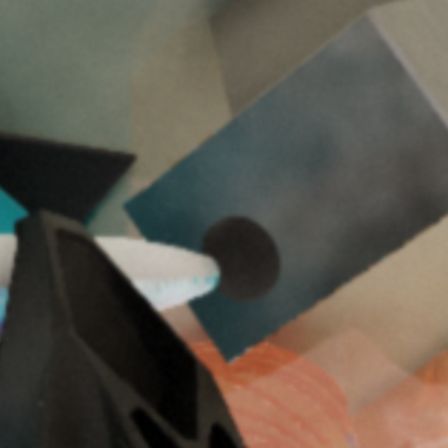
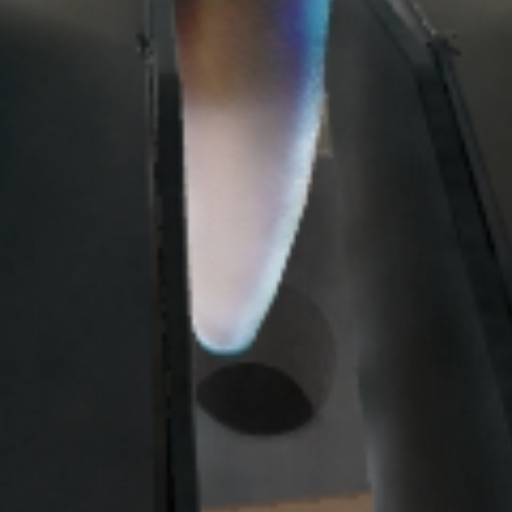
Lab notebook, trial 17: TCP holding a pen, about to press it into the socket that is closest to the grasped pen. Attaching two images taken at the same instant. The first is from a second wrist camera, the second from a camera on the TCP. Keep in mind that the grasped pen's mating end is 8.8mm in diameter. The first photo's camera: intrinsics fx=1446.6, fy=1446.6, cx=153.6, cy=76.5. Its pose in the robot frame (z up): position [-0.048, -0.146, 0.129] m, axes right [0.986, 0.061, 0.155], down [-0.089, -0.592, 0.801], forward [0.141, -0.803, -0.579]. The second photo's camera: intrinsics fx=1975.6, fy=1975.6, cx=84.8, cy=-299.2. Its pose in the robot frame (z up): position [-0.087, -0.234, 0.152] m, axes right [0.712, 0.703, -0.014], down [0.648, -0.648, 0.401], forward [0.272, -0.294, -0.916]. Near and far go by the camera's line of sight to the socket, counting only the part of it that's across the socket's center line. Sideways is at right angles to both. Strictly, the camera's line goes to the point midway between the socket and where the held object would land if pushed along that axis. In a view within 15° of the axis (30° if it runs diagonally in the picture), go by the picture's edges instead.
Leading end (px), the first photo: (207,273)
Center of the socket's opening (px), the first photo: (239,259)
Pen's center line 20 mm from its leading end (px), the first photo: (101,280)
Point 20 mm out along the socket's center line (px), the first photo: (154,307)
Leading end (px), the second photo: (224,332)
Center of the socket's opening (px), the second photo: (259,355)
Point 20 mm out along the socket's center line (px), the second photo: (271,253)
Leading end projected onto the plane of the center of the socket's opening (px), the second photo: (223,350)
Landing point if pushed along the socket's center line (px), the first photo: (223,264)
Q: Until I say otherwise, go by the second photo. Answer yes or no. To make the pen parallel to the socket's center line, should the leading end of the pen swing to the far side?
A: Yes
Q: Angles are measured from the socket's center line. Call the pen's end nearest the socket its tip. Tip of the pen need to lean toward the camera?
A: No
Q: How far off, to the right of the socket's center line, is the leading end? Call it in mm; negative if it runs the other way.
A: -2
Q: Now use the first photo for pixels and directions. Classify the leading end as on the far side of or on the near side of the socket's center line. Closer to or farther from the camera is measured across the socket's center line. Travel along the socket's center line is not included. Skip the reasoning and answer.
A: Far side
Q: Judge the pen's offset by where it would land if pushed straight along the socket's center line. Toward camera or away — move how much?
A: 2 mm toward the camera.
